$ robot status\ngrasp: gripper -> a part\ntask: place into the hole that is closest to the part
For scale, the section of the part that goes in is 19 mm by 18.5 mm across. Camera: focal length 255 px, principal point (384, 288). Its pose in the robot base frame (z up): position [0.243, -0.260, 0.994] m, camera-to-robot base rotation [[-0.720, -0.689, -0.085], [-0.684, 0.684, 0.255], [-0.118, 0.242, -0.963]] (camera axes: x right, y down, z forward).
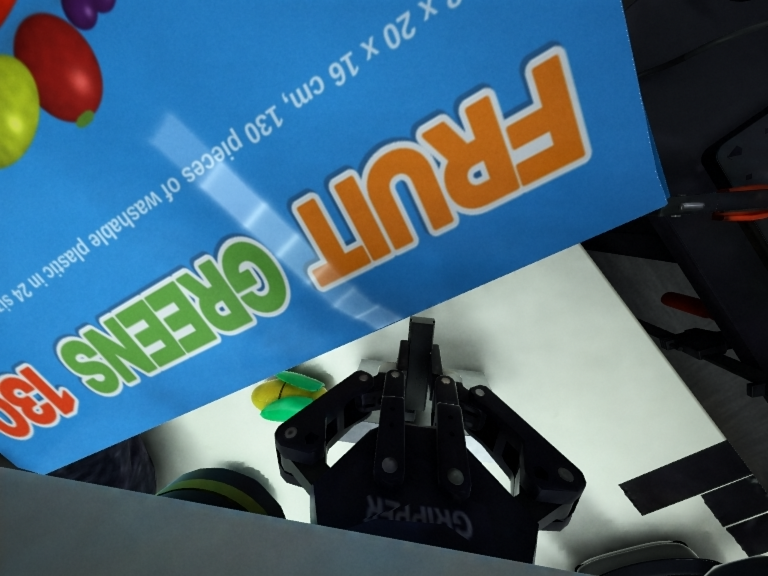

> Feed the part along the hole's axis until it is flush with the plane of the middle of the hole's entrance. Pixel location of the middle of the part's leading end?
(412, 409)
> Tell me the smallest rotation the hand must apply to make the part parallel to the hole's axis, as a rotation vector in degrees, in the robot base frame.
[-3, -2, 0]
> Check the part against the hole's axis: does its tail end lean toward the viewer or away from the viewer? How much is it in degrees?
3° away
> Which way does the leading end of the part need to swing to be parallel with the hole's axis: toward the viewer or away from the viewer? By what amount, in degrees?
3° away
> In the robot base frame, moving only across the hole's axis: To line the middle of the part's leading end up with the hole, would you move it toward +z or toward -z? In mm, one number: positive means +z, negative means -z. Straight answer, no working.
2.0
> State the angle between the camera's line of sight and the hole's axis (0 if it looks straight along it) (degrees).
50
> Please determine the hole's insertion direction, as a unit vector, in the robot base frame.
[-0.65, 0.76, 0.00]
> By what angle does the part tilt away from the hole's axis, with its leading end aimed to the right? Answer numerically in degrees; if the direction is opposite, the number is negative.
0
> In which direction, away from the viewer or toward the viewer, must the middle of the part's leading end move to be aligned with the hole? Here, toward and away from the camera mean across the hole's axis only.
toward
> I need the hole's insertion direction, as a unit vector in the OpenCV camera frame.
[-0.06, 0.97, 0.25]
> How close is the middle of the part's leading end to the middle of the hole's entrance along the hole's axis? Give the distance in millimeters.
5.8 mm
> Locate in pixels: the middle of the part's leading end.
(413, 403)
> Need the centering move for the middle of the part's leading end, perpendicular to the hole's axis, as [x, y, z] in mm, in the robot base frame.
[6.5, 5.5, 2.0]
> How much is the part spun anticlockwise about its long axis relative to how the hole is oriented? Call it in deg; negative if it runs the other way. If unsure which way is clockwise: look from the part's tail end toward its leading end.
-2
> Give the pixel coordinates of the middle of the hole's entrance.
(401, 409)
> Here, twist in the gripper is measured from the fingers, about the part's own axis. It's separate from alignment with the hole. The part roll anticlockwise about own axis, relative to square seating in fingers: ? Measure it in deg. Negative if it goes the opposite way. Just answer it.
-1
